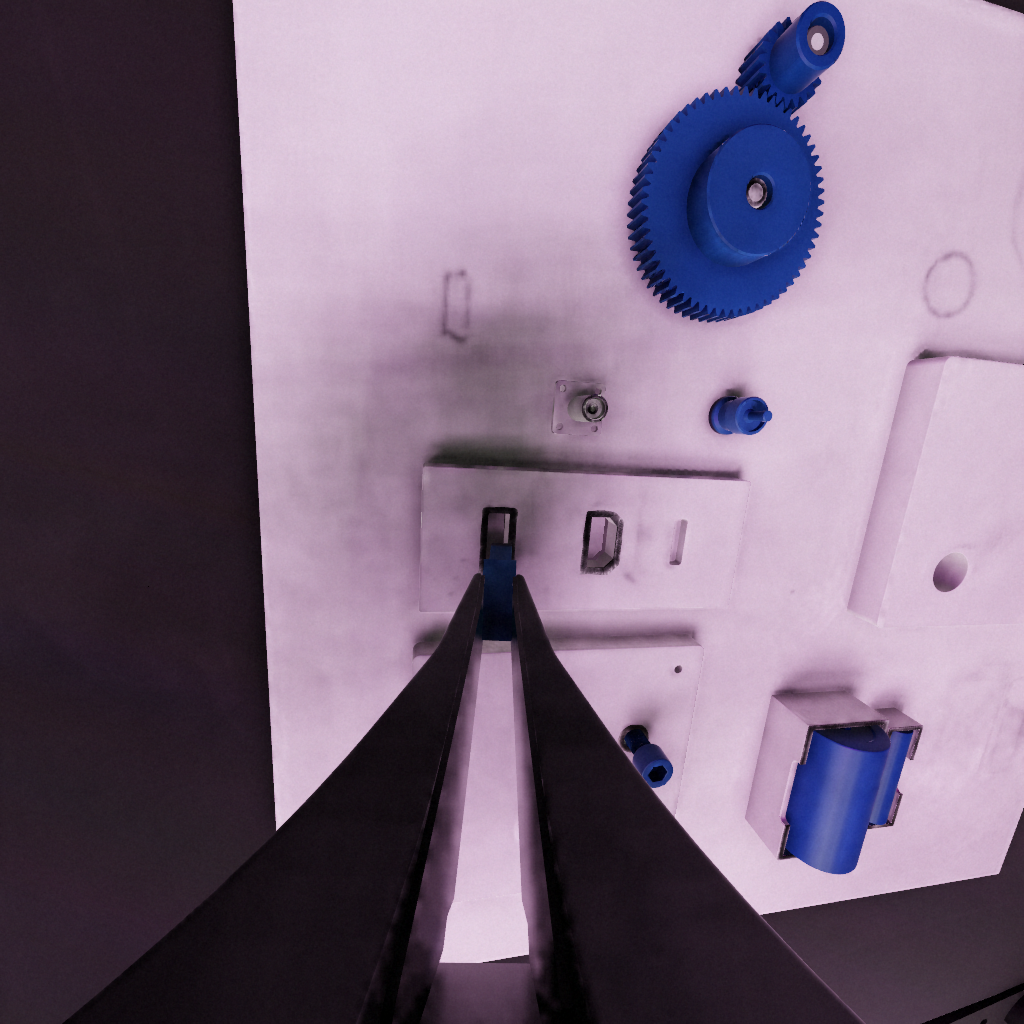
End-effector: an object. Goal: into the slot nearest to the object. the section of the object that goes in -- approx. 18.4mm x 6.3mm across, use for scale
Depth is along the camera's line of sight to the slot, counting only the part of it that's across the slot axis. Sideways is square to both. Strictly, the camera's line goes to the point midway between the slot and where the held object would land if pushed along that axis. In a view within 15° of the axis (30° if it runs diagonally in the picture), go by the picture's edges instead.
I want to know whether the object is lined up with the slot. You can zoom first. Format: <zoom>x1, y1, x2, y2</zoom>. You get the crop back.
<zoom>420, 450, 630, 660</zoom>
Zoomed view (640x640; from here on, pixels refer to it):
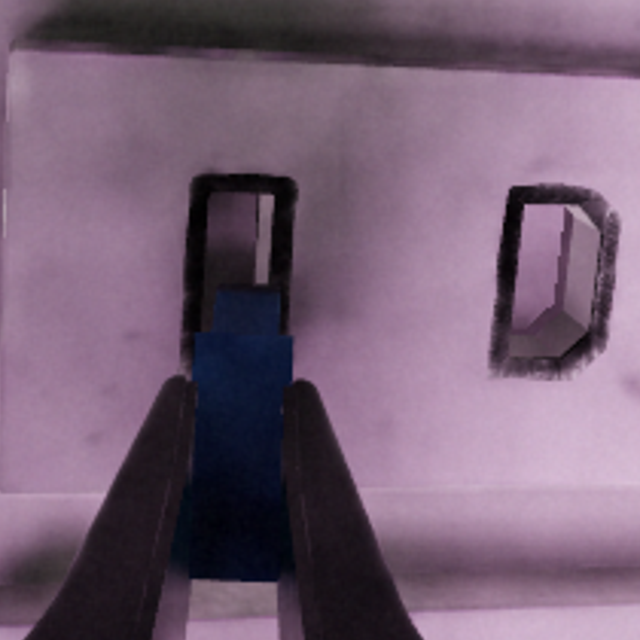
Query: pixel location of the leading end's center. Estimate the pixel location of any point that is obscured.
(246, 360)
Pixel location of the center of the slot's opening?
(236, 279)
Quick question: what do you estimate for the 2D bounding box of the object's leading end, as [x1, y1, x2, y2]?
[215, 282, 280, 433]
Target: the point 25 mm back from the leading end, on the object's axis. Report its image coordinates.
(235, 525)
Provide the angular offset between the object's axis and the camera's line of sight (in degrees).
34.5°
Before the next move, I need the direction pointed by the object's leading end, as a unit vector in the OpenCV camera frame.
[0.02, -0.46, 0.89]
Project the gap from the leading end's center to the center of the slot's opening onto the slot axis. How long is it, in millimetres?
9.8 mm
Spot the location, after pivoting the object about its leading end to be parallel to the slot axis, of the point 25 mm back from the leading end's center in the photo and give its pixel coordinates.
(293, 460)
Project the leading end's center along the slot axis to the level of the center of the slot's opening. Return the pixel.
(232, 329)
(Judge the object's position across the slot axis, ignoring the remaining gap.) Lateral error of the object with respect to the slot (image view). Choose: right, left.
Left
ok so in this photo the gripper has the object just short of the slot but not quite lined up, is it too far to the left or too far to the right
too far to the left
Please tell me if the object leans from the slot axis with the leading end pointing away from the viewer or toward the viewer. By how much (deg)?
toward, 8.5°
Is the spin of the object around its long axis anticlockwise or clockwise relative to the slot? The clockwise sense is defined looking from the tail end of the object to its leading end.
anticlockwise
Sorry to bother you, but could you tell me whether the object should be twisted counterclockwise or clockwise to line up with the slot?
Clockwise
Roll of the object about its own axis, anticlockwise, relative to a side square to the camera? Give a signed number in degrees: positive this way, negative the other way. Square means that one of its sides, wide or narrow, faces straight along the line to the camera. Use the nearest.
2.1
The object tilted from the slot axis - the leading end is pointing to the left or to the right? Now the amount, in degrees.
right, 16.2°
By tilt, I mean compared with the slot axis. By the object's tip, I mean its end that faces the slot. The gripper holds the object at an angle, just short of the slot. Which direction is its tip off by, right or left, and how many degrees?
Right, 16.2 degrees
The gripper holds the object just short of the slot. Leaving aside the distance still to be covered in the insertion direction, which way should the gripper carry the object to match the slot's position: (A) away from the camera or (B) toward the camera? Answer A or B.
B
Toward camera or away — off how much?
5.0 mm away from the camera.
